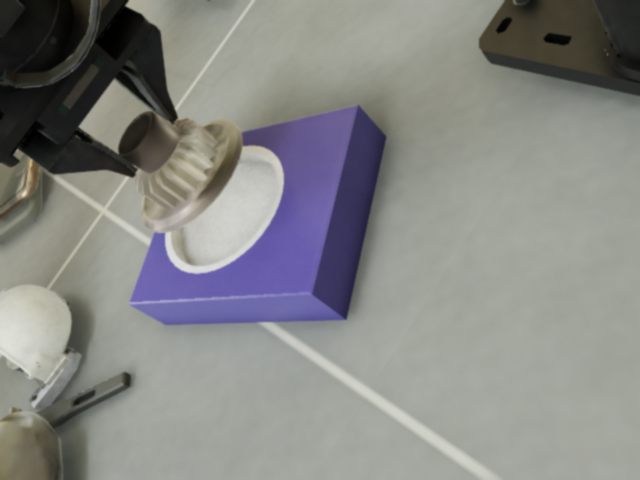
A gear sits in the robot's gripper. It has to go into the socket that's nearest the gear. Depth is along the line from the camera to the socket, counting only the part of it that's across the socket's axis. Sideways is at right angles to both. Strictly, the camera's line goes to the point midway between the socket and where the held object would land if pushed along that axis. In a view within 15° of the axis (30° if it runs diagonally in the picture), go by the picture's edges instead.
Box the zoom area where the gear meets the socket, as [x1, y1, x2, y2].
[70, 60, 320, 310]
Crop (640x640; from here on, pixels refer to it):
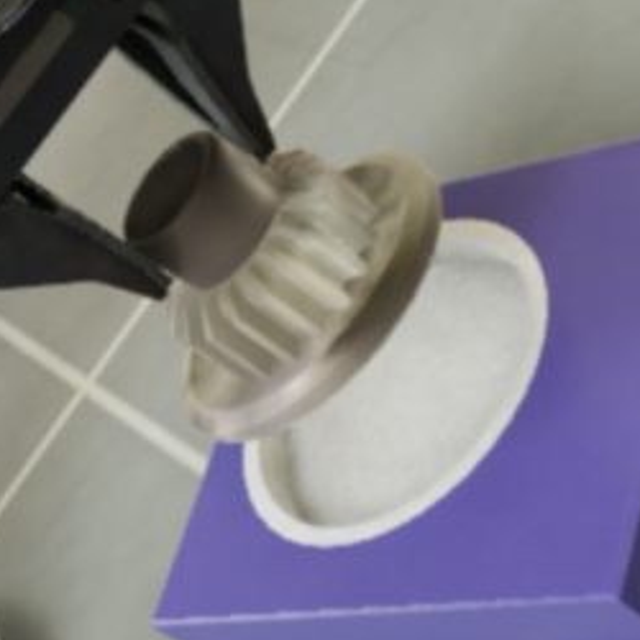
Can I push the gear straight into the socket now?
Not yet. Tilt the gear's tail end 8.1 degrees to the near side, pivoting on its leading end. Move the gear 4 mm toward the bottom of the picture and 7 mm to the near side. Then push it straight in.
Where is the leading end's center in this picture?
(319, 303)
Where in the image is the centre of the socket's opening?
(388, 377)
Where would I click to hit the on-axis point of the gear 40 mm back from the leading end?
(187, 200)
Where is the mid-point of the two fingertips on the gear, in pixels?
(204, 213)
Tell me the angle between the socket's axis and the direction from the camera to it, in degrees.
54.2 degrees
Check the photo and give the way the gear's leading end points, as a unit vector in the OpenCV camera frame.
[0.63, 0.52, 0.58]
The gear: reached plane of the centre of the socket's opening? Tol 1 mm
No
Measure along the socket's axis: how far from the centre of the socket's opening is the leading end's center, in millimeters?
23 mm
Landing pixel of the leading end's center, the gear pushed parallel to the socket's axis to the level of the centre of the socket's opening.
(383, 353)
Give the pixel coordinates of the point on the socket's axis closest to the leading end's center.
(324, 327)
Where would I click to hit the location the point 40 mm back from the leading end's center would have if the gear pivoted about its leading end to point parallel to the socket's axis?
(195, 207)
